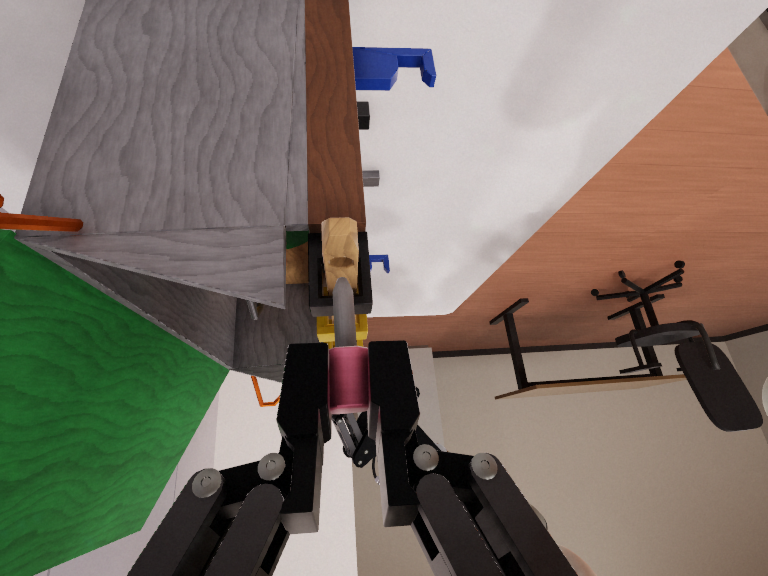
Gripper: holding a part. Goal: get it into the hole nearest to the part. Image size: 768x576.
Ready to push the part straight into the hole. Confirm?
Not yet. Move the part 2.4 mm away from the viewer. Then push it straight in.
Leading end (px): [341, 278]
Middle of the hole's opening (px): [341, 262]
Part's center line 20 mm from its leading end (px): [346, 356]
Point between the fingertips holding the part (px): [347, 358]
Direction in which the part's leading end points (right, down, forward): [-0.09, -0.92, 0.38]
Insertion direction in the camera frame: [-0.09, -0.93, 0.37]
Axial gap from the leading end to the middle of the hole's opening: 5.4 mm
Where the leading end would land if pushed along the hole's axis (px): [341, 258]
